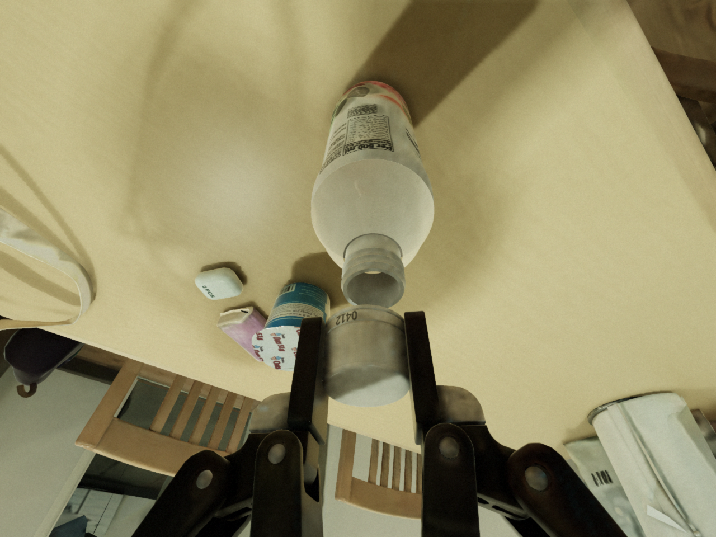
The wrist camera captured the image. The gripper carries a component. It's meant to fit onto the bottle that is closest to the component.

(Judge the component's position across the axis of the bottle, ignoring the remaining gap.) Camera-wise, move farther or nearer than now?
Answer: Nearer
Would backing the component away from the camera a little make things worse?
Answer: Yes
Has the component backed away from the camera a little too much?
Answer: Yes
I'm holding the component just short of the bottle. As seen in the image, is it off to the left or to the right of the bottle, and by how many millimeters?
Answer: To the left, 3.0 mm
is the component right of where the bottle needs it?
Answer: no
